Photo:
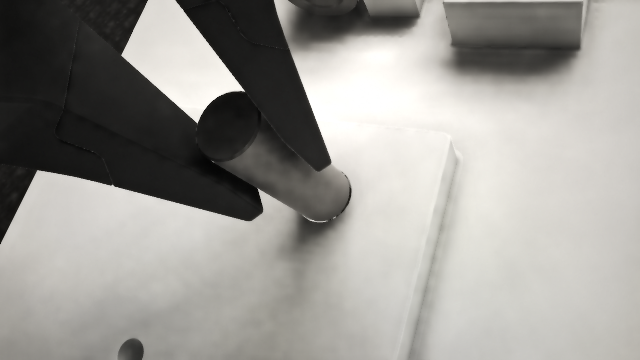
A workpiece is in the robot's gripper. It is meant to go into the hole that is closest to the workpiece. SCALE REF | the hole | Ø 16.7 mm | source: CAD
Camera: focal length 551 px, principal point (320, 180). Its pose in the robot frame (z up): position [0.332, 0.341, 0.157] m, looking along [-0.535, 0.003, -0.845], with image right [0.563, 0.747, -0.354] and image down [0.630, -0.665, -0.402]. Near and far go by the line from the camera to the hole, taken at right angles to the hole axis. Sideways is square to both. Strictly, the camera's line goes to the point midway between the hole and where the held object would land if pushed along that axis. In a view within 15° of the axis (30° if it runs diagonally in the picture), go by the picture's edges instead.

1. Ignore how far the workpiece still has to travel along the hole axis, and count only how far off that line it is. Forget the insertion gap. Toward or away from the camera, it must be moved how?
Away from the camera
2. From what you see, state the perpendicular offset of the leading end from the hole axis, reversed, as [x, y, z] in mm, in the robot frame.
[-1.8, -0.1, 0.0]
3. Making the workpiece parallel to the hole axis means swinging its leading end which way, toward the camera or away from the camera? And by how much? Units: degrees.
Toward, 2°
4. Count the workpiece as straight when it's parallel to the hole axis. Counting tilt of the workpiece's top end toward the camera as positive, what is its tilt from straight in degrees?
2°
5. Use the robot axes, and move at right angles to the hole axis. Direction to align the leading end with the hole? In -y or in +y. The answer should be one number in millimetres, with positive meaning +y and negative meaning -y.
-0.1
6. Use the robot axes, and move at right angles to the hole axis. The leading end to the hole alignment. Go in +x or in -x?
-x
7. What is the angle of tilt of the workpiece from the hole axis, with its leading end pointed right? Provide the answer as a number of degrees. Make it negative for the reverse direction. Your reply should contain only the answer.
+6
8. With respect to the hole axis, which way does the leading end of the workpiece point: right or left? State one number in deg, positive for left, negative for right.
-6
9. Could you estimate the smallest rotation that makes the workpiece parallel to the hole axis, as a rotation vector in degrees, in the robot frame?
[-6, -2, 0]
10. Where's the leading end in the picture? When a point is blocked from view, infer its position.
(323, 194)
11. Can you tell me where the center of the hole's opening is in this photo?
(323, 194)
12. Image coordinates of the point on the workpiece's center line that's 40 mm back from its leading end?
(249, 141)
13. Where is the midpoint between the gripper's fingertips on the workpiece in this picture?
(291, 175)
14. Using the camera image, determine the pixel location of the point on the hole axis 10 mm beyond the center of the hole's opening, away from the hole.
(310, 180)
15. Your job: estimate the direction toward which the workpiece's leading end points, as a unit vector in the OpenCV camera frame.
[0.41, 0.31, 0.86]
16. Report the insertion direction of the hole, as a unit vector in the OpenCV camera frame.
[0.35, 0.40, 0.84]
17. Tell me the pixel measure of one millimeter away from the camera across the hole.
3.0
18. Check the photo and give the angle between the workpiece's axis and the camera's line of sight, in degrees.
30°
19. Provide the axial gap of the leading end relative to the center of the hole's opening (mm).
2.9 mm
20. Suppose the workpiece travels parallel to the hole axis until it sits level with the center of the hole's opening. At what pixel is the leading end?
(327, 198)
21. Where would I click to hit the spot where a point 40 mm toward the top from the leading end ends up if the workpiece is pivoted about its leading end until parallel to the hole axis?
(260, 125)
